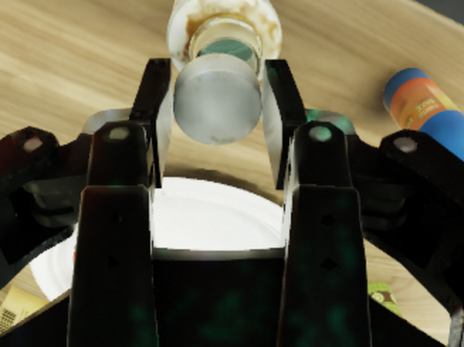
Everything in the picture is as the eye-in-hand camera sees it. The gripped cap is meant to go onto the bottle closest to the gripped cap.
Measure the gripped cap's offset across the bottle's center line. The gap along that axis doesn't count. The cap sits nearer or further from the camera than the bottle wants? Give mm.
Further, 6.0 mm.
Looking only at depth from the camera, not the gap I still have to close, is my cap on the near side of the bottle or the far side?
It's on the far side.
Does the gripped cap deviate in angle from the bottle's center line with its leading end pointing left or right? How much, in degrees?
0°
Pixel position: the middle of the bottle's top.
(227, 66)
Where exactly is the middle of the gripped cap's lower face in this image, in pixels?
(217, 91)
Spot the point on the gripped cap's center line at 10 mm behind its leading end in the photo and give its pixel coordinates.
(217, 107)
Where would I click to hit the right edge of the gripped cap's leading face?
(259, 88)
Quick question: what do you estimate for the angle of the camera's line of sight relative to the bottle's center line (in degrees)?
26°
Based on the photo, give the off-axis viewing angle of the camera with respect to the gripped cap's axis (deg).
29°
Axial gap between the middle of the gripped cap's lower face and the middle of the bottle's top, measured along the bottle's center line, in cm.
0.50 cm
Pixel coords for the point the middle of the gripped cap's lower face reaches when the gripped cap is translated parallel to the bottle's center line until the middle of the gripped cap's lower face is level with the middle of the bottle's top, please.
(216, 84)
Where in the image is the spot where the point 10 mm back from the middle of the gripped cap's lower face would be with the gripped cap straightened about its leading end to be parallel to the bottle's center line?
(217, 107)
